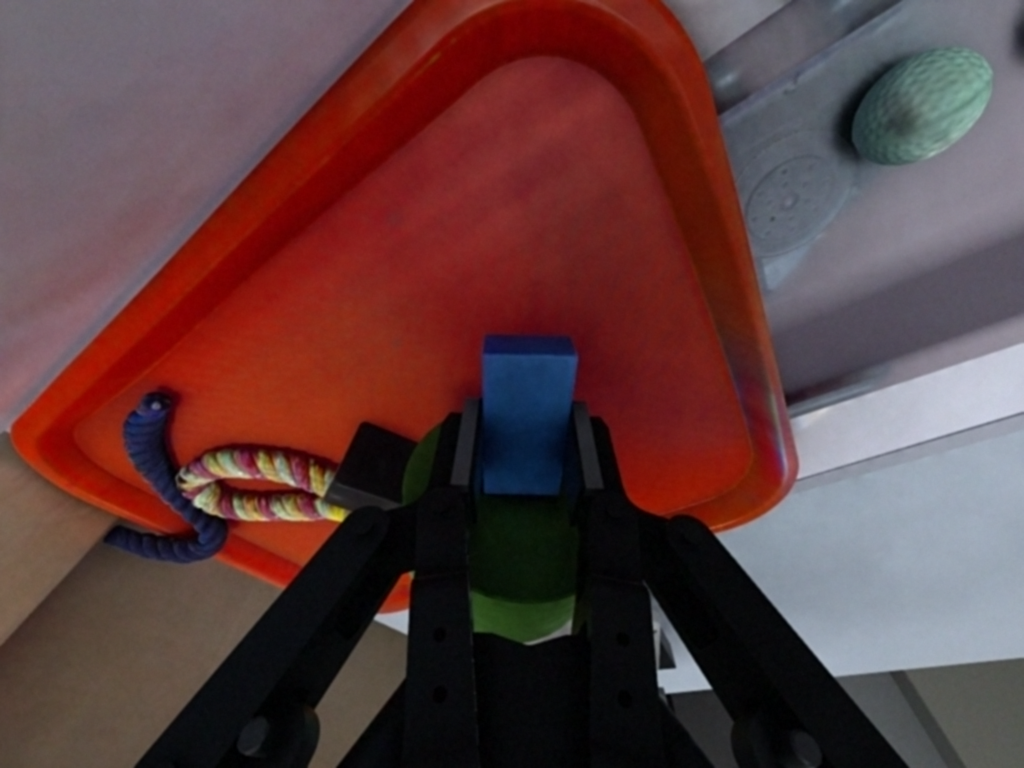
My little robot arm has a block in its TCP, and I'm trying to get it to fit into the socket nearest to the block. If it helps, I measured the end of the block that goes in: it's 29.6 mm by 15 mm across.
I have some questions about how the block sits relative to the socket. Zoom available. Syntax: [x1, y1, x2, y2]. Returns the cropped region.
[450, 290, 690, 530]
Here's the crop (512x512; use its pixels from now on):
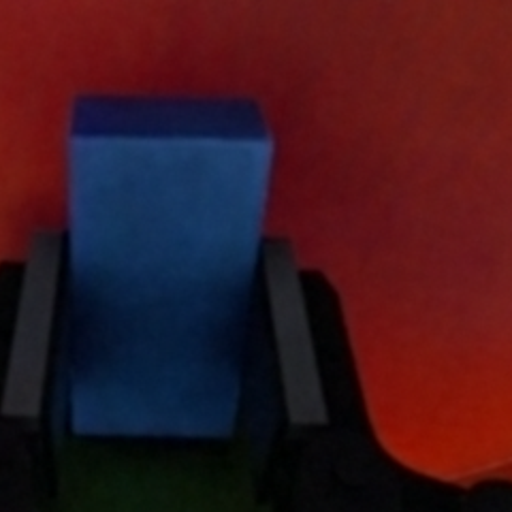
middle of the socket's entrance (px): [147, 407]
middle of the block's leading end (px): [151, 408]
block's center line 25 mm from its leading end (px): [156, 304]
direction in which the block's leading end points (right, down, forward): [-0.03, 0.86, 0.51]
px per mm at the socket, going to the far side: 4.2
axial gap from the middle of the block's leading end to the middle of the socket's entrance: 3.3 mm
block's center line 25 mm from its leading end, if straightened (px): [177, 320]
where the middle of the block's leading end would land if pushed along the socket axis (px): [148, 418]

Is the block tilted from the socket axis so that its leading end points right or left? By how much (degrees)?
right, 9.6 degrees

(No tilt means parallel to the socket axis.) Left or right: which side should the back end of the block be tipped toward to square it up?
Right

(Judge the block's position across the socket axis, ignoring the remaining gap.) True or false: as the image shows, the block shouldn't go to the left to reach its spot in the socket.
False

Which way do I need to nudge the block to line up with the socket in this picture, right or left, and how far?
Left, 0.8 mm

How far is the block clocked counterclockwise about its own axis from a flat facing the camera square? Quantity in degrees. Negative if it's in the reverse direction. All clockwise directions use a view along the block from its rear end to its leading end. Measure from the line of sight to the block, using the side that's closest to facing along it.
+3.0

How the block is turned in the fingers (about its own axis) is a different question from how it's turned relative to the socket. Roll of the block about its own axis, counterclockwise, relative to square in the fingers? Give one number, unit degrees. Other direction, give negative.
+0.1

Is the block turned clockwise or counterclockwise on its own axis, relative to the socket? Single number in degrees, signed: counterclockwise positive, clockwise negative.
+0.9

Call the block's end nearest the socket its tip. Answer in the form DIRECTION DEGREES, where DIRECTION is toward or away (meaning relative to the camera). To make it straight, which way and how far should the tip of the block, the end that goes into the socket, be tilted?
away 6.4

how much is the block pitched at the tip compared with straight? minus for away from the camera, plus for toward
+6.4°

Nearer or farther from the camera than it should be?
nearer

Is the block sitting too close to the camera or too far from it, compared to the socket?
Too close
